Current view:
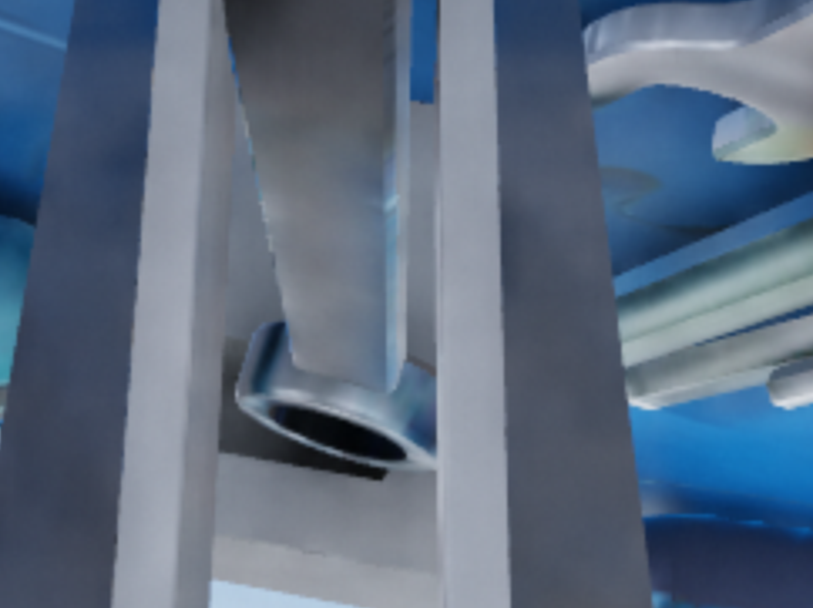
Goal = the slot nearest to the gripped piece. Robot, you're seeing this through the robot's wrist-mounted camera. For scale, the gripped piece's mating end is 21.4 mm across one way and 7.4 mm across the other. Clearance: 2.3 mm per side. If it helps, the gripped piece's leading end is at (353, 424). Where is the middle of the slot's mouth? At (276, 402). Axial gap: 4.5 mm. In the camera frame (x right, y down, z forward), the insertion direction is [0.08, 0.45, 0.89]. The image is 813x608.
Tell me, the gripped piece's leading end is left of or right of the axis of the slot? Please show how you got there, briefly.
Leading end at (353, 424), slot at (276, 402)
Gap along the axis ≈ 4.5 mm
Pushed straight in, it lands at (355, 434)
Its miss has a component of 79.0 px right
Scale that way ≈ 9.56 px/mm
Offset = 79.0 / 9.56 = 8.3 mm
Answer: right
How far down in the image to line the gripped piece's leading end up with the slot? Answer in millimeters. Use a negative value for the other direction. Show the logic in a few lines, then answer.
Leading end at (353, 424), slot at (276, 402)
Gap along the axis ≈ 4.5 mm
Pushed straight in, it lands at (355, 434)
Its miss has a component of 32.6 px down in the image
Scale that way ≈ 9.61 px/mm
Offset = 32.6 / 9.61 = 3.4 mm
Answer: -3.4
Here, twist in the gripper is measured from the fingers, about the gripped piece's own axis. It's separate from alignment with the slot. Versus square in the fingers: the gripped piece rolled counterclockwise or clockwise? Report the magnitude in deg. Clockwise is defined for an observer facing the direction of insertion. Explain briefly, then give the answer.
Across its leading end, its midline runs from (303, 409) to (404, 439)
Square in the fingers, that would run from (300, 423) to (406, 424)
So it's rolled about 16° clockwise
Answer: clockwise, 16 degrees
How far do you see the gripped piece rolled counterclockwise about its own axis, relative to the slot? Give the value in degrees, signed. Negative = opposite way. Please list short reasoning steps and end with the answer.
Across its leading end, its midline runs from (303, 409) to (404, 439)
Matched to the slot, that would run from (301, 414) to (405, 433)
So it's rolled about 6° clockwise
Answer: -6
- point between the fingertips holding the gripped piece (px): (331, 28)
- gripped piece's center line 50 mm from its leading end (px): (334, 279)
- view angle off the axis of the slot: 14 degrees
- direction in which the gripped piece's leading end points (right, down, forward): [0.06, 0.46, 0.89]
